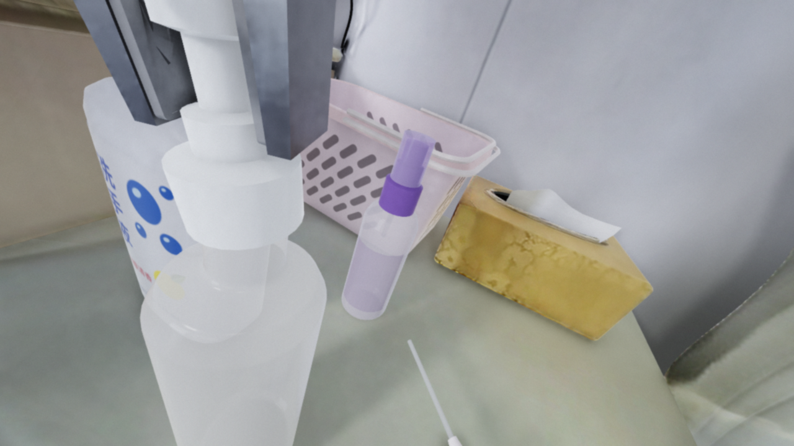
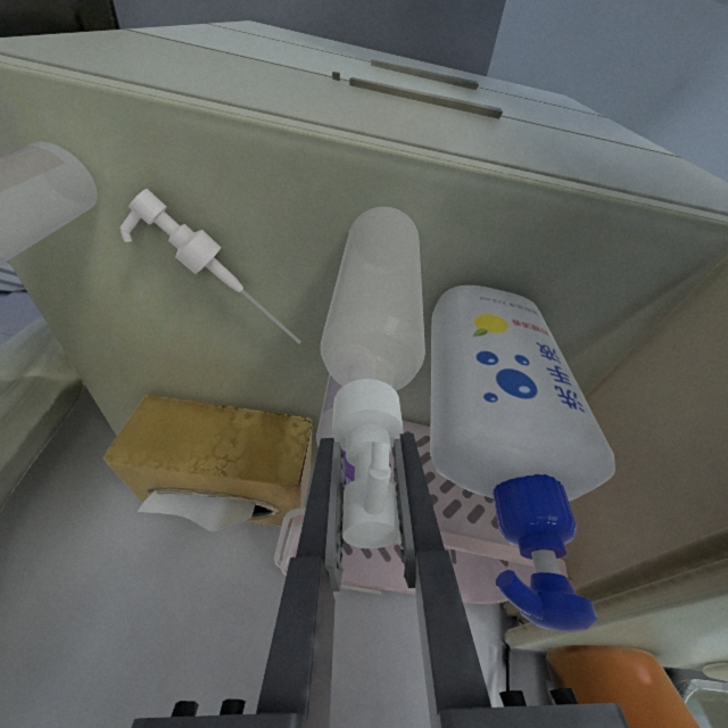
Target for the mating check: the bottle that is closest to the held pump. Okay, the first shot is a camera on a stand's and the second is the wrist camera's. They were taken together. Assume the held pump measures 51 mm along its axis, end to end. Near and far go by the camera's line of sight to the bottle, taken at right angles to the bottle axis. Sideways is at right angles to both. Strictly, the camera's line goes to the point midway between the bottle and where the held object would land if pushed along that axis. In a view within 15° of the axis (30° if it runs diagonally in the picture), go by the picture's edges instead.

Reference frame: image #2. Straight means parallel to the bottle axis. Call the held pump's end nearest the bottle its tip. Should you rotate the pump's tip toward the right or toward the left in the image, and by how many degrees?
Toward the right, 5.9°

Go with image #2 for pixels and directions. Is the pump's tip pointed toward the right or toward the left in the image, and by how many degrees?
Toward the left, 5.9°

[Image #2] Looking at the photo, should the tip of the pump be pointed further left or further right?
It should be pointed further right.

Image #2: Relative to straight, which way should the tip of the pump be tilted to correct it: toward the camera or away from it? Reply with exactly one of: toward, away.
toward
